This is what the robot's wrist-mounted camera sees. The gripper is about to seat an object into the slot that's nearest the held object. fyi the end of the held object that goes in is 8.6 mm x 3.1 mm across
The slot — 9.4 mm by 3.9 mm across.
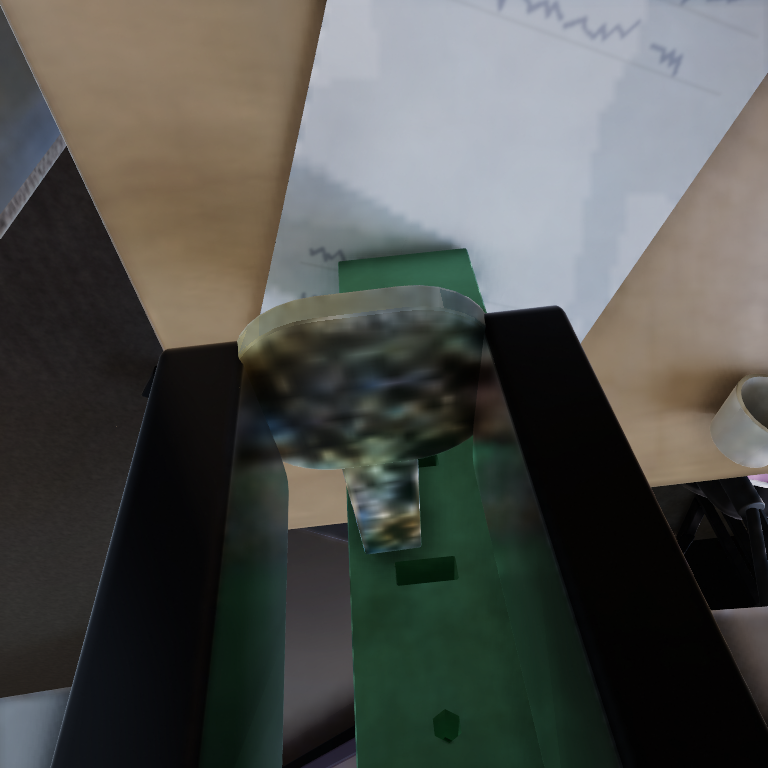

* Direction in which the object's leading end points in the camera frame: [0.06, 0.56, 0.83]
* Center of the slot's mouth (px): (426, 570)
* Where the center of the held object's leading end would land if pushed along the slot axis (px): (393, 553)
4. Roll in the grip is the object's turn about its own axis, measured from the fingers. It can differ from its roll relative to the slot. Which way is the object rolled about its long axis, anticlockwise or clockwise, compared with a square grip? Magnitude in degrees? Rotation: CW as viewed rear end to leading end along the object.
1° anticlockwise
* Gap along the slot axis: 4 mm
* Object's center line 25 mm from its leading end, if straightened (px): (378, 434)
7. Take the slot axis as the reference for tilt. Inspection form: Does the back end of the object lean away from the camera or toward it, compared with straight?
The back end leans 11° toward the camera.
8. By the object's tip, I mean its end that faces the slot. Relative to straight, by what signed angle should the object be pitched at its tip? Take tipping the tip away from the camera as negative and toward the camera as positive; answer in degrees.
+11°
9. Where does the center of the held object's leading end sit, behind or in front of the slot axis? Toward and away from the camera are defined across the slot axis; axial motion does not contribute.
Behind
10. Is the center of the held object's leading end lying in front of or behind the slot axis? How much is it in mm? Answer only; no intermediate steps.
3 mm behind
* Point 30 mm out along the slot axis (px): (419, 445)
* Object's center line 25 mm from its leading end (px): (382, 467)
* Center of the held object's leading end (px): (392, 541)
